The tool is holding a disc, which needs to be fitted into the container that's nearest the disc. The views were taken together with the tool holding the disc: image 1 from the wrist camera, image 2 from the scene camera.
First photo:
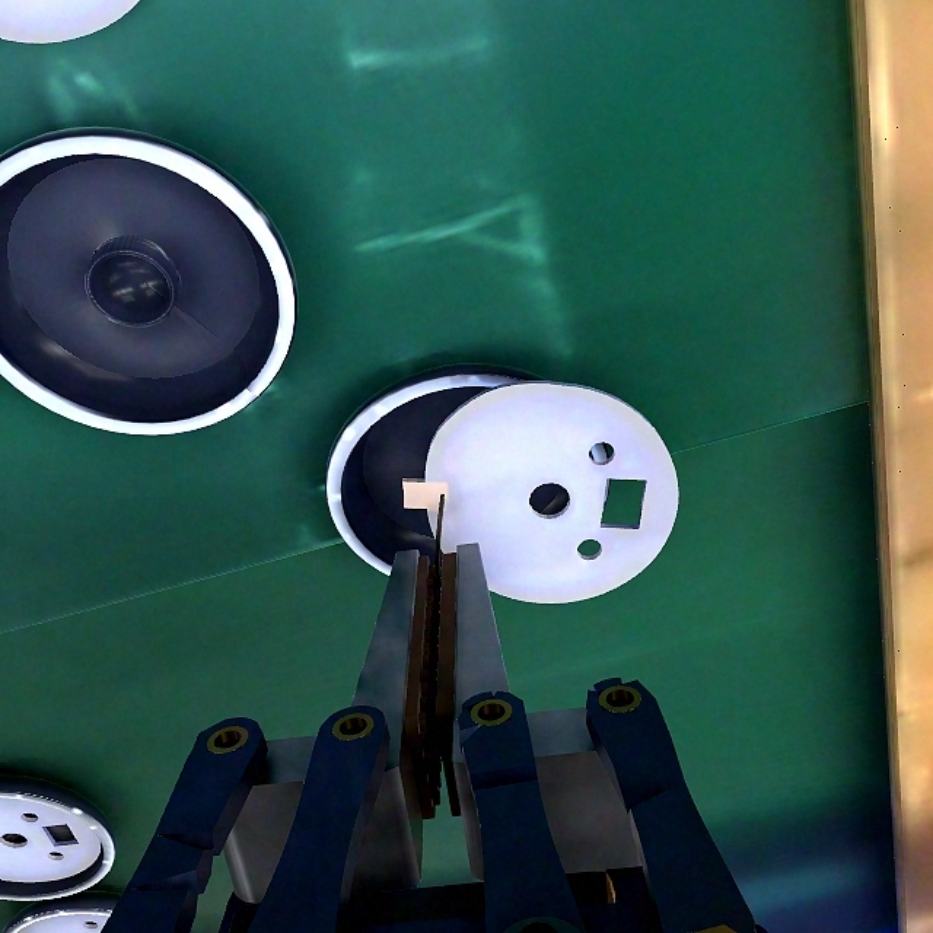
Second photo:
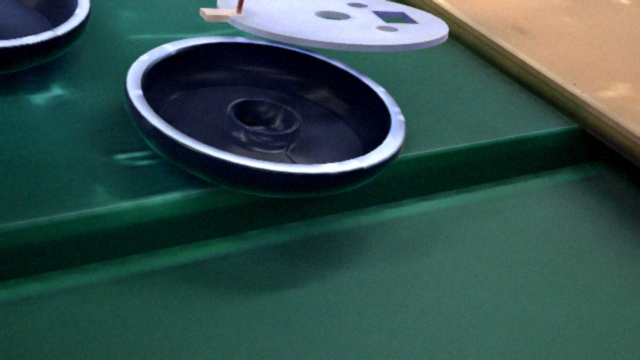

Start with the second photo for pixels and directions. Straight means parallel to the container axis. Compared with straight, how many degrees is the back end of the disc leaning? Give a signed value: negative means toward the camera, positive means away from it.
+9°

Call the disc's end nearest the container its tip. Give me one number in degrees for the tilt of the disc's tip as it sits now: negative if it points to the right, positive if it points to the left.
-6°

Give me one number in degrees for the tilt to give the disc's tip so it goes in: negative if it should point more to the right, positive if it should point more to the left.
+6°

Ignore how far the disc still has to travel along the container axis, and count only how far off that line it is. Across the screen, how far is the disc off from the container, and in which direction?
9.6 mm to the right

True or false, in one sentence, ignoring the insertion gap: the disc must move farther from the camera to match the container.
False, it must not move farther from the camera.

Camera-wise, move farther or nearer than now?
Nearer

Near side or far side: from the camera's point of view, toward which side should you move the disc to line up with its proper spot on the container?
Near side
